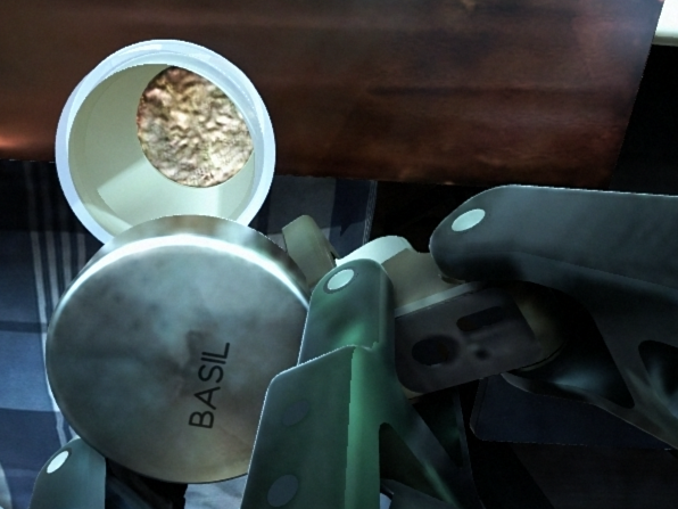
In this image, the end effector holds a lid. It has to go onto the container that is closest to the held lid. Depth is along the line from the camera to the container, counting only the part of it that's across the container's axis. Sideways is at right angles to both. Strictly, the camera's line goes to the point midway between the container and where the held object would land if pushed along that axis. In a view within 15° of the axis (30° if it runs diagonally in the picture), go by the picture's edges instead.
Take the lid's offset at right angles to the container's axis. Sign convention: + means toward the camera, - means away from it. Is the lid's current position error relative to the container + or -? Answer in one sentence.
The error is -.
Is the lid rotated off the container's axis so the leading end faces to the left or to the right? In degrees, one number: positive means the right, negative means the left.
0
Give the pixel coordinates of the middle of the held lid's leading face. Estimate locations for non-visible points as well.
(196, 335)
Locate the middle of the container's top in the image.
(162, 165)
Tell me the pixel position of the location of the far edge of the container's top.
(130, 258)
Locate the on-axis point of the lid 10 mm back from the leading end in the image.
(190, 363)
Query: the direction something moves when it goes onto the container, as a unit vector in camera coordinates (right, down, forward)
[-0.03, -0.40, 0.92]
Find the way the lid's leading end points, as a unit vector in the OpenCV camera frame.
[-0.03, -0.40, 0.92]
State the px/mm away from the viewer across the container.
5.5
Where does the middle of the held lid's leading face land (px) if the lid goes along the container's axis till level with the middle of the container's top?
(202, 301)
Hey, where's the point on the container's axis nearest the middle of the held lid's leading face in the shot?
(148, 181)
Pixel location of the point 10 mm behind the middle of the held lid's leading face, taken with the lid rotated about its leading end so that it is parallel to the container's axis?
(191, 363)
